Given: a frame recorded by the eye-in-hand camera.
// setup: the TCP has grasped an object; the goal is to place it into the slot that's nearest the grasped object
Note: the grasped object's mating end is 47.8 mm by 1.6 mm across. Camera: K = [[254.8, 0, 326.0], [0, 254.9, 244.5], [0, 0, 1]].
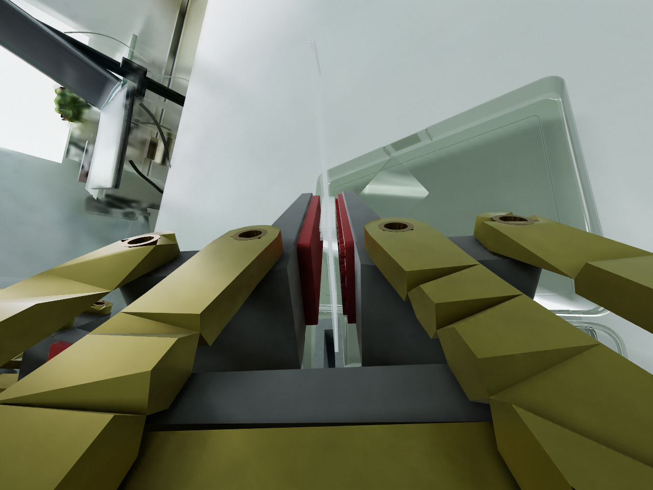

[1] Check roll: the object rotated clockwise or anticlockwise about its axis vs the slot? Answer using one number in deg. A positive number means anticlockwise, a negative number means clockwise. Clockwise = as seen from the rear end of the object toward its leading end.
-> -1
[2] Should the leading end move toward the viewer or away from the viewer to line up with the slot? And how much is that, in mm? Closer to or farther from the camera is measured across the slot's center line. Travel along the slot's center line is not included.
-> 11.3 mm toward
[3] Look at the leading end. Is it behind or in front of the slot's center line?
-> Behind
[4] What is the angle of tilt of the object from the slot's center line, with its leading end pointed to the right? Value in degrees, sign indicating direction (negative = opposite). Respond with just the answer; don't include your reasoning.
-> -1
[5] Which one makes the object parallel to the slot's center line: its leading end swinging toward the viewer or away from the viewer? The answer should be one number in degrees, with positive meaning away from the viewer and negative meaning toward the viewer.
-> -1
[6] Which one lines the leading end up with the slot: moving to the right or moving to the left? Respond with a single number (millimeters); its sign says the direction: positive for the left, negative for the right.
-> 5.8
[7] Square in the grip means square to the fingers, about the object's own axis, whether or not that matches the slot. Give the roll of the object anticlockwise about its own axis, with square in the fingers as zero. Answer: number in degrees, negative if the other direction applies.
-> -1
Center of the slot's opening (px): (329, 364)
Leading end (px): (335, 317)
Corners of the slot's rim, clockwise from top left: (324, 329), (334, 329), (337, 415), (322, 416)
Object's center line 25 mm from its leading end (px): (332, 275)
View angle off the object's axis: 51°
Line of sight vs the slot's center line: 43°
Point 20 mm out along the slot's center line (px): (325, 333)
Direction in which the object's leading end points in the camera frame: [0.08, 0.91, 0.40]
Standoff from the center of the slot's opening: 20.1 mm
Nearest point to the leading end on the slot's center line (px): (325, 333)
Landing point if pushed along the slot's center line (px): (338, 346)
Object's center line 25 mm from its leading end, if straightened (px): (332, 274)
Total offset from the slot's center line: 12.7 mm
